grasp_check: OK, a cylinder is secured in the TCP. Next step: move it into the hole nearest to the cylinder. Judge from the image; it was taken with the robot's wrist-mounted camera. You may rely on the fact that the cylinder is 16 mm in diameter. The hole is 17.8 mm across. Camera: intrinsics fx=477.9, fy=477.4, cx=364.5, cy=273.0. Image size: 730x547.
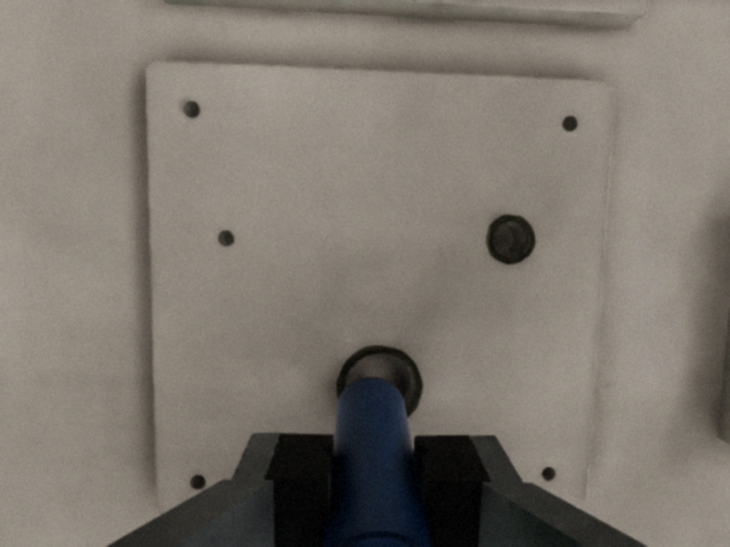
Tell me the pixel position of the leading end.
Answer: (370, 407)
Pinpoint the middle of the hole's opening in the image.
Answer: (379, 388)
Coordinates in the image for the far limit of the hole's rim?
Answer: (389, 421)
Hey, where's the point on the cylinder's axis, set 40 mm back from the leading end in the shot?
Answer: (377, 534)
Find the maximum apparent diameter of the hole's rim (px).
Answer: 72 px
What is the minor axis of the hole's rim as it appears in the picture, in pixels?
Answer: 68 px
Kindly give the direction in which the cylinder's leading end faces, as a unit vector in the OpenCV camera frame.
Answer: [-0.01, -0.22, 0.98]
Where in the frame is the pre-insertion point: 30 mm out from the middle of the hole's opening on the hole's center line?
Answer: (397, 442)
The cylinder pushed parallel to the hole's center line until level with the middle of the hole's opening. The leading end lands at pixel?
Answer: (368, 396)
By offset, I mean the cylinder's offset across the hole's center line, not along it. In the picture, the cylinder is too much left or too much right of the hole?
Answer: Too much left
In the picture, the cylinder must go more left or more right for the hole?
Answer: More right
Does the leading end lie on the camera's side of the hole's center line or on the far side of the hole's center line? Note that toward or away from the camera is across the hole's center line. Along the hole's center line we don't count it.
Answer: Far side
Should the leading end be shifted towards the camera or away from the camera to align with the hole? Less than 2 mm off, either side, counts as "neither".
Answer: neither
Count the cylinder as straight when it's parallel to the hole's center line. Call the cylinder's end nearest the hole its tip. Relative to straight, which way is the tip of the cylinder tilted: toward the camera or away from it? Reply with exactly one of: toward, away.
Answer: toward
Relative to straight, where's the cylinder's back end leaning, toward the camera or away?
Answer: It's leaning away from the camera.
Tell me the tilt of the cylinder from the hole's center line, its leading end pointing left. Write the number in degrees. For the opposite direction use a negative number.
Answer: -5
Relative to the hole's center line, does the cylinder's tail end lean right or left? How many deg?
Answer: Left, 5 deg
